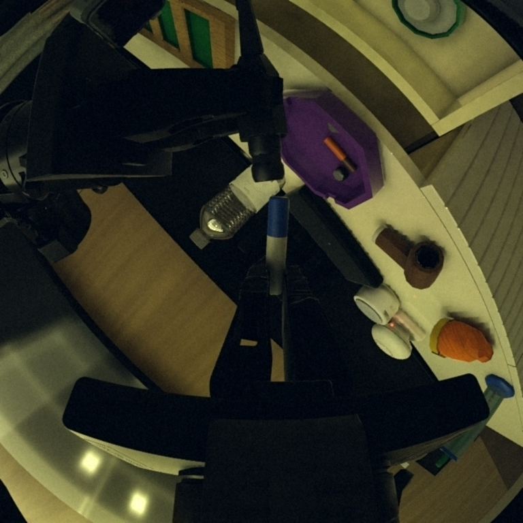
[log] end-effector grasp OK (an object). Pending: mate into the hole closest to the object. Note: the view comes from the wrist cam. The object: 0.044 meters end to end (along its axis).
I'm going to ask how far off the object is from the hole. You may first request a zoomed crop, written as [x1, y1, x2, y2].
[220, 160, 340, 280]
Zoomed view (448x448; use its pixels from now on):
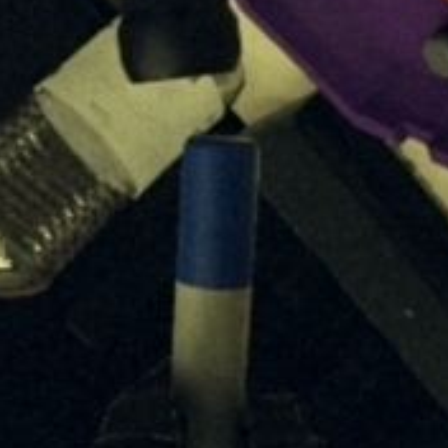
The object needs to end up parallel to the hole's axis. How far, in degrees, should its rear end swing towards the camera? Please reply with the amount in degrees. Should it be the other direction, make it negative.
1
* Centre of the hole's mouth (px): [184, 77]
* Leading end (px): [221, 137]
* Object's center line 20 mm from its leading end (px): [212, 306]
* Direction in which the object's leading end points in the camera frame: [0.04, -0.95, -0.32]
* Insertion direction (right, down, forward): [-0.13, -0.94, -0.30]
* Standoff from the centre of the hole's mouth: 7.5 mm
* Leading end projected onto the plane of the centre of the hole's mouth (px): [213, 73]
